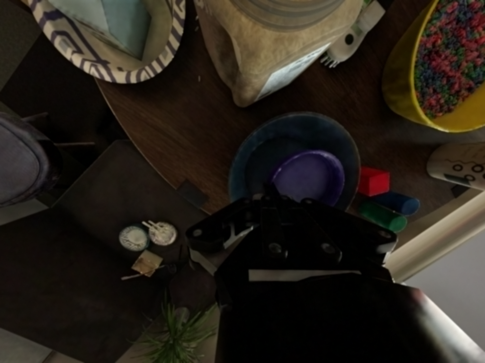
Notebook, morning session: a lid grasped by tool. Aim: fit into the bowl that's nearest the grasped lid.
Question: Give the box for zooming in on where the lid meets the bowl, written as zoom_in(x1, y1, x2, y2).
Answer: zoom_in(140, 20, 390, 270)
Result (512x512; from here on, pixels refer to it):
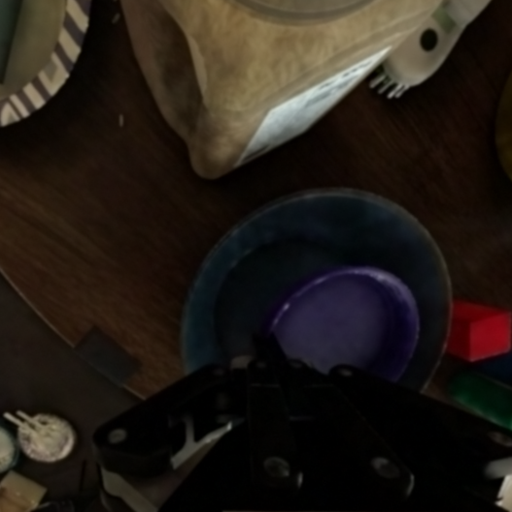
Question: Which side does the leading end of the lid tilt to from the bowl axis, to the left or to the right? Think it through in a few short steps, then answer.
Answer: Leading end at (326, 340)
10 mm back along its center line: (336, 347)
If it were straight, that would be at (334, 345)
The difference has a component of 1.6 px to the right
At about 1.68 px/mm, that's 1.6 / 1.68 = 1.0 mm
Its rear end leans asin(1.0 / 10) = 6° that way, so its leading end points to the left
So: left
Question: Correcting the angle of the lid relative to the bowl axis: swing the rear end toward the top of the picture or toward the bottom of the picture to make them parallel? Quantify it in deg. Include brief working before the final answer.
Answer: Leading end at (326, 340)
10 mm back along its center line: (336, 347)
If it were straight, that would be at (334, 345)
The difference has a component of 1.9 px toward the bottom of the picture
At about 1.66 px/mm, that's 1.9 / 1.66 = 1.1 mm
Its rear end leans asin(1.1 / 10) = 6° that way, so its leading end points toward the top of the picture
So: 6° up
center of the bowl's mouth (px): (317, 338)
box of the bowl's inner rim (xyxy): [184, 195, 443, 450]
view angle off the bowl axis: 30°
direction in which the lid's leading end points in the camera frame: [-0.18, -0.38, 0.91]
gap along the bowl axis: 9.1 mm
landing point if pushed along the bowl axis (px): (320, 336)
